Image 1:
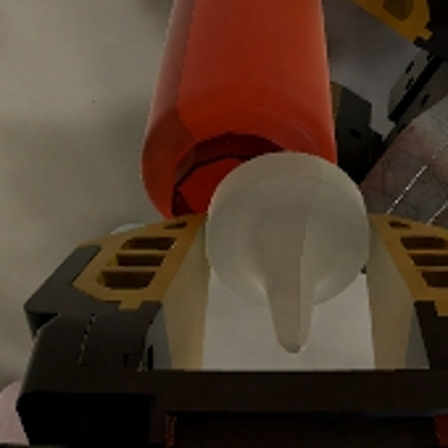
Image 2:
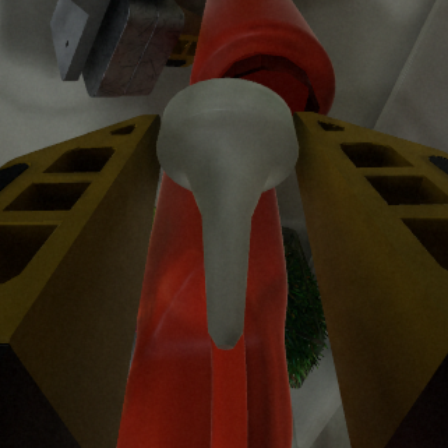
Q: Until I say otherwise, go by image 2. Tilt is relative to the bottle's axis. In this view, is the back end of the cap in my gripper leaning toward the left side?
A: Yes

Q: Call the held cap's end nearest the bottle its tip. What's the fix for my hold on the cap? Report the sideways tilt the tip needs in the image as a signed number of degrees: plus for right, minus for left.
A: -2°

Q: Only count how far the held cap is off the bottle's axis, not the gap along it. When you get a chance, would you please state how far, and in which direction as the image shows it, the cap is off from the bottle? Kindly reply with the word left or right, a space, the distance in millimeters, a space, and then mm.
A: left 12.8 mm

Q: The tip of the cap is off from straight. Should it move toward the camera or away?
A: away
